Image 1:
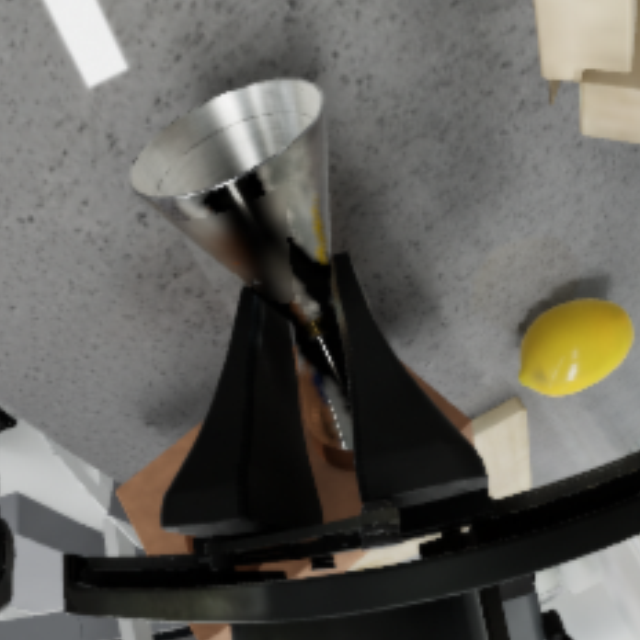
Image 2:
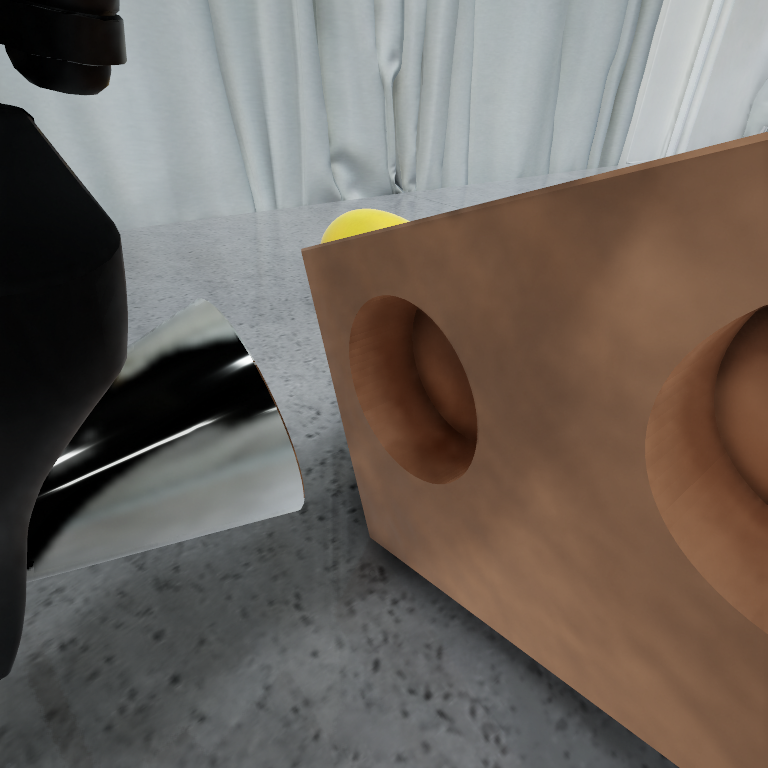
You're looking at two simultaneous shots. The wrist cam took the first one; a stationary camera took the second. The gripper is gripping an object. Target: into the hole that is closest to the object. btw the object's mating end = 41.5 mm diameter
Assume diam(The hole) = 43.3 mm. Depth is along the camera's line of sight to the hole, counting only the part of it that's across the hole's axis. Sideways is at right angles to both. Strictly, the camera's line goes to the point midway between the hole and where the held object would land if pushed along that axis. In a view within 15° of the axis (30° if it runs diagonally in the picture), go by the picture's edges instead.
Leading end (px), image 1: (357, 399)
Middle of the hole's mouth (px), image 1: (357, 424)
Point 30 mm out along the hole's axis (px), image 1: (340, 393)
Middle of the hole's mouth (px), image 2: (403, 393)
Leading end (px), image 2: (245, 408)
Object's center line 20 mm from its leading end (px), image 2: (130, 460)
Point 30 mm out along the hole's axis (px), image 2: (278, 446)
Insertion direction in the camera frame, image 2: [0.80, -0.32, 0.51]
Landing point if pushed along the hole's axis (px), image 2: (388, 355)
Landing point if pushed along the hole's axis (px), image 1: (375, 432)
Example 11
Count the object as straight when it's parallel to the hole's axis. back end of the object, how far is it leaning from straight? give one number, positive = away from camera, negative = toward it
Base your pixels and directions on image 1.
+5°
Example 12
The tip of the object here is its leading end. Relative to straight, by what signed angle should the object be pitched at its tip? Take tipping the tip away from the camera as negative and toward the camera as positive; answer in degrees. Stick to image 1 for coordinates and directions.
-5°
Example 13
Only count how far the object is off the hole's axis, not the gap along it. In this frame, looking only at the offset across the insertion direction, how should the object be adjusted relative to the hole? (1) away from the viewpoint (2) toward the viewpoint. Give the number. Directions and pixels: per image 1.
1
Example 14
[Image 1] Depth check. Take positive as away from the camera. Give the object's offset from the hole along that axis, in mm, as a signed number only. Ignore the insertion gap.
-7.5
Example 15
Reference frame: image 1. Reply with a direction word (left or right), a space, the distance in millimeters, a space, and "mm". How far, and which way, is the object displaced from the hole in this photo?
right 4.8 mm
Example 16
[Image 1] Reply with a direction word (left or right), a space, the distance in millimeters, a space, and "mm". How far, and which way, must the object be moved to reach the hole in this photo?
left 4.8 mm
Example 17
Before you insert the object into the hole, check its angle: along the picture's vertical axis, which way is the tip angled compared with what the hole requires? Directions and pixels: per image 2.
Up
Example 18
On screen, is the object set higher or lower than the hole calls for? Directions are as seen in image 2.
higher
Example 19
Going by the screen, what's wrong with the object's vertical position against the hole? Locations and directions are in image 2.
It's high
